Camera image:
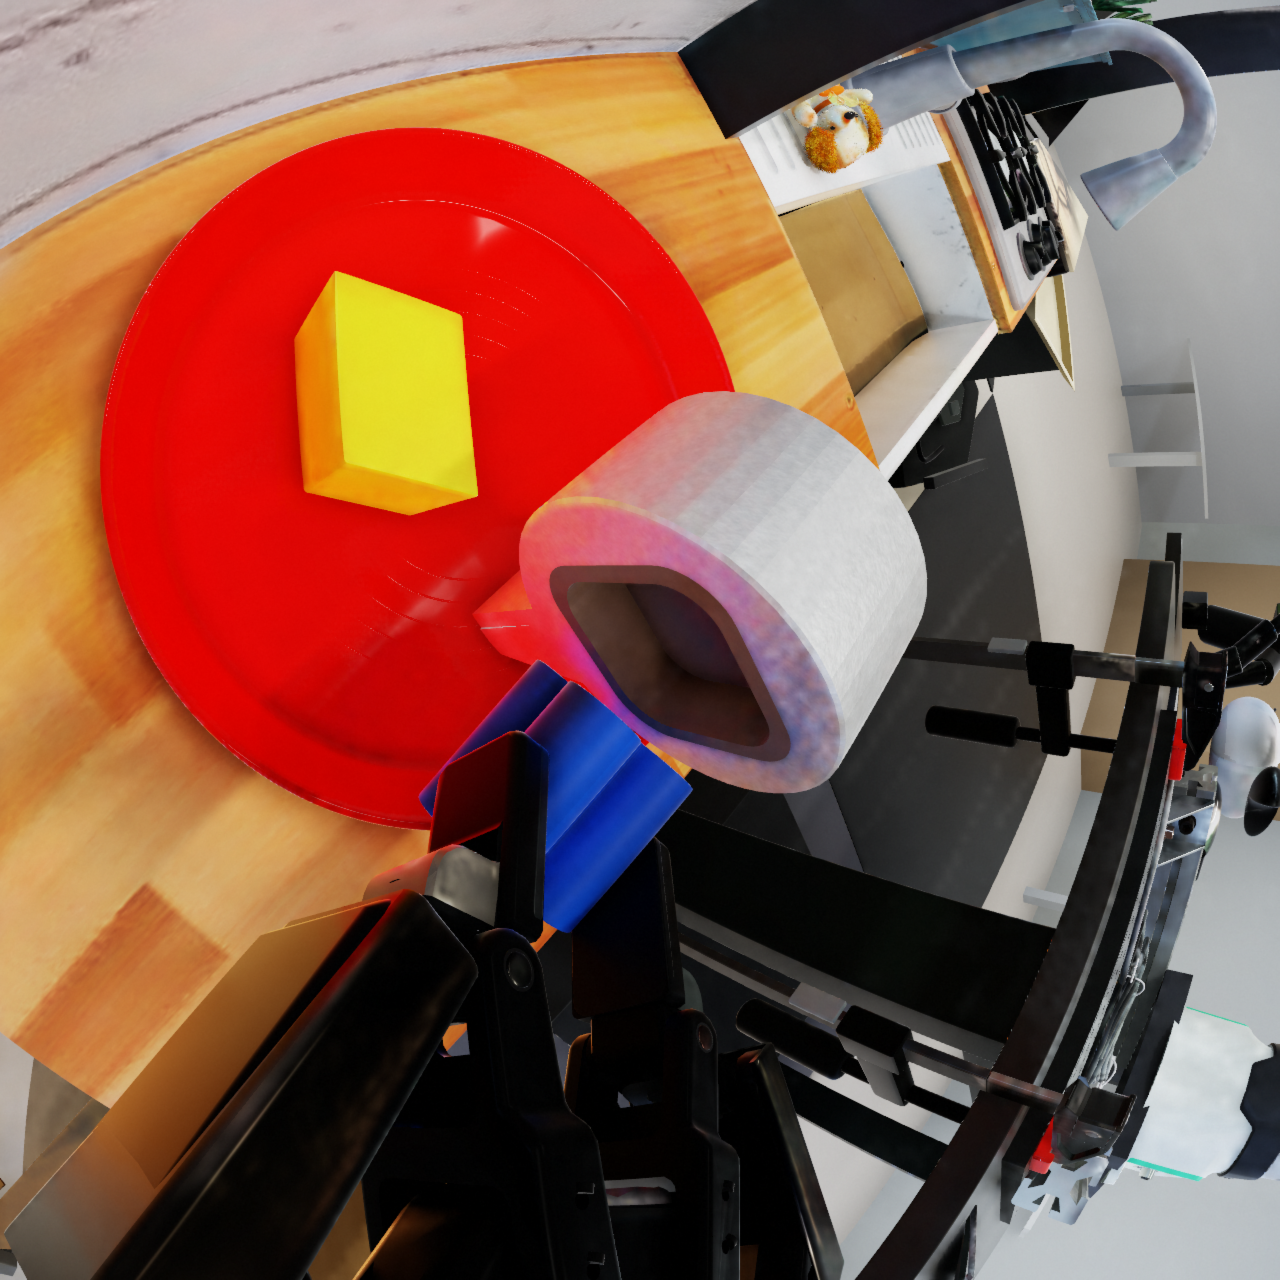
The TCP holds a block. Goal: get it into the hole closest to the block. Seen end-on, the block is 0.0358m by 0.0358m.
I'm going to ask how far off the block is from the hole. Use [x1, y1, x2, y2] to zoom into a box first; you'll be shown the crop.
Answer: [430, 460, 790, 820]
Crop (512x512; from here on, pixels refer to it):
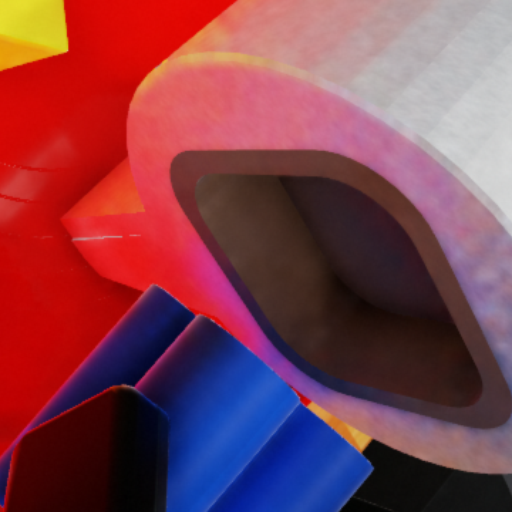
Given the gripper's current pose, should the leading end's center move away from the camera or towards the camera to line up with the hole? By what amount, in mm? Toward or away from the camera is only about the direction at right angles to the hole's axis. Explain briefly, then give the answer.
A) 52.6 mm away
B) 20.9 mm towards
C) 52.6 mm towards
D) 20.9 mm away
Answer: Leading end at (260, 375), hole at (332, 292)
Gap along the axis ≈ 7.4 mm
Pushed straight in, it lands at (290, 340)
Its miss has a component of 63.0 px away from the camera
Scale that way ≈ 3.01 px/mm
Offset = 63.0 / 3.01 = 20.9 mm
=> B
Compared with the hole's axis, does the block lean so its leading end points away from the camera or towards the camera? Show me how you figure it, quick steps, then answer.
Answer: If it were straight, the block would be seen about 70° from end-on
It's seen about 86° from end-on
Its tail end leans 86 - 70 = 16° away from the camera, so its leading end points towards the camera
=> towards
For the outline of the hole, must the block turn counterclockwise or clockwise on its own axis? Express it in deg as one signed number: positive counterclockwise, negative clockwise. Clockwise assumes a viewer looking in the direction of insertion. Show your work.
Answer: Across its leading end, its midline runs from (181, 299) to (330, 440)
Matched to the hole, that would run from (184, 301) to (326, 437)
So it's rolled about 4° counterclockwise
=> -4
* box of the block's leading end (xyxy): [137, 271, 394, 484]
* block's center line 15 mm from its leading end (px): (193, 452)
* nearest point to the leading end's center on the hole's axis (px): (299, 332)
